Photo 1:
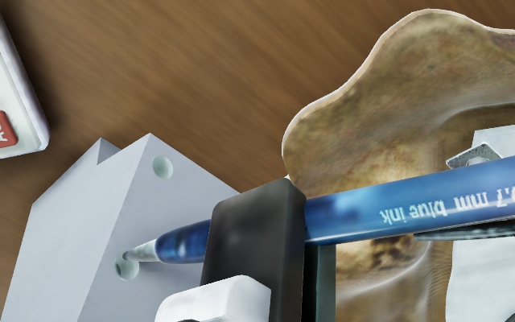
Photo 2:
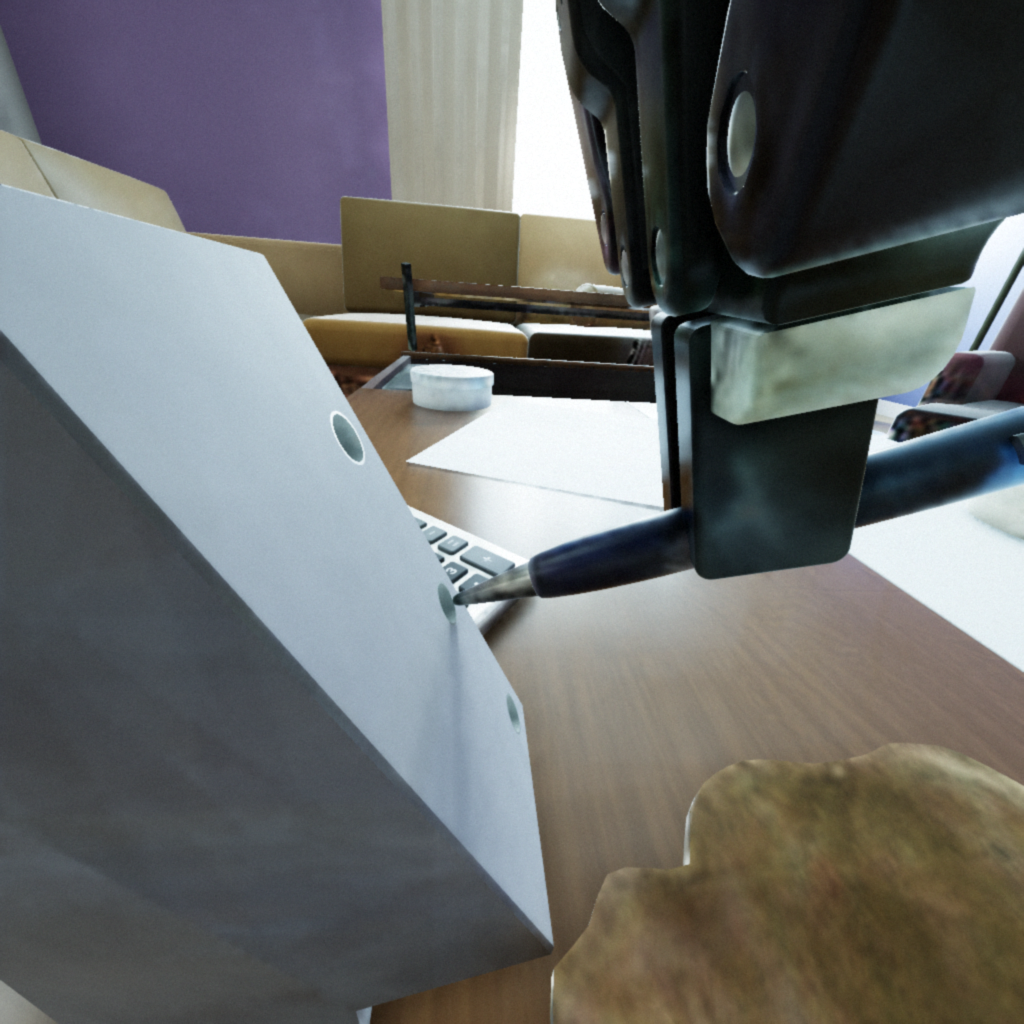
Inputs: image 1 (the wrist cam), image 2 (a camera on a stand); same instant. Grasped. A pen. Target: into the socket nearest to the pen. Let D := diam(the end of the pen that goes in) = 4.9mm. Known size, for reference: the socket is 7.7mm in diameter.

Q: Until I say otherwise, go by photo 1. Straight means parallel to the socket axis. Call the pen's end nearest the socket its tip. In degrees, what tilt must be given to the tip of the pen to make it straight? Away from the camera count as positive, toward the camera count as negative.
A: +6°

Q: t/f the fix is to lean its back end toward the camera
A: true

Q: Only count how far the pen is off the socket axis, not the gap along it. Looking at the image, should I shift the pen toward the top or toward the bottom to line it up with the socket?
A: Shift it toward the bottom of the image.

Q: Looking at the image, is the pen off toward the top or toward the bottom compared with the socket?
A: It's off toward the top of the image.

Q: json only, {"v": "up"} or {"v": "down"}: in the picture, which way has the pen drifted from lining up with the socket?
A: {"v": "up"}

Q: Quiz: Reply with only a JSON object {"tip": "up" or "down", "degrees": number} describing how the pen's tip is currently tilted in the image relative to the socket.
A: {"tip": "up", "degrees": 7}

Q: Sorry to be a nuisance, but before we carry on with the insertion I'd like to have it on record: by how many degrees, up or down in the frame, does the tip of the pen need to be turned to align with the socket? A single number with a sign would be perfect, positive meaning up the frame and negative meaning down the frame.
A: -7°

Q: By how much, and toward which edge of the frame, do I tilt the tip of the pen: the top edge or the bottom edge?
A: 7° toward the bottom edge
